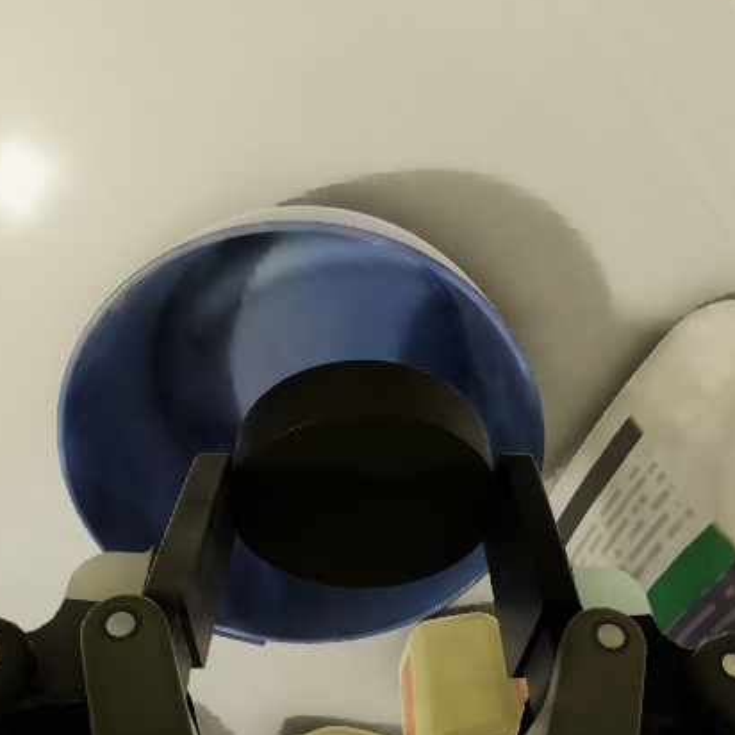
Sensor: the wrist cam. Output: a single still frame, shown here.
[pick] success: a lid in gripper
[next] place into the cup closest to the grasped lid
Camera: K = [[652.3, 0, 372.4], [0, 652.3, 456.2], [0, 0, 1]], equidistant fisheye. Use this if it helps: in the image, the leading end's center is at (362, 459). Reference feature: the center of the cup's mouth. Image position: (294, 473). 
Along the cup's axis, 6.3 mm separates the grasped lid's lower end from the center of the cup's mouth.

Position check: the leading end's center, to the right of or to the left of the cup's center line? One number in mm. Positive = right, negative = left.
13.5
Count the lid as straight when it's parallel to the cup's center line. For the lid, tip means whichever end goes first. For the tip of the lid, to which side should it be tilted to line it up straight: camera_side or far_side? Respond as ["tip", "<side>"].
["tip", "far_side"]
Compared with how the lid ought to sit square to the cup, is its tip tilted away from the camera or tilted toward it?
Toward it
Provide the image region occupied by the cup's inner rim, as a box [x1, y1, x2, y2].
[64, 231, 537, 639]
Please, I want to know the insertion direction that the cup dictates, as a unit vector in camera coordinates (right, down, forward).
[-0.03, -0.52, 0.85]
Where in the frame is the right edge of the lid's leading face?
(485, 465)
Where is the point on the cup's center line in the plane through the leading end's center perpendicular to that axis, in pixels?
(292, 490)
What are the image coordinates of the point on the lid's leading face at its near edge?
(375, 358)
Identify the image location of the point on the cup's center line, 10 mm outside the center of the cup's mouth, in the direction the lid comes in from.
(290, 501)
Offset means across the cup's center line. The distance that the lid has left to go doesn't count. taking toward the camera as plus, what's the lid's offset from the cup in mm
+8.4 mm
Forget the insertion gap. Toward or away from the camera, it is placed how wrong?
Too much toward the camera
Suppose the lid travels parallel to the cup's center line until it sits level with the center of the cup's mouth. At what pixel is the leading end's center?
(362, 442)
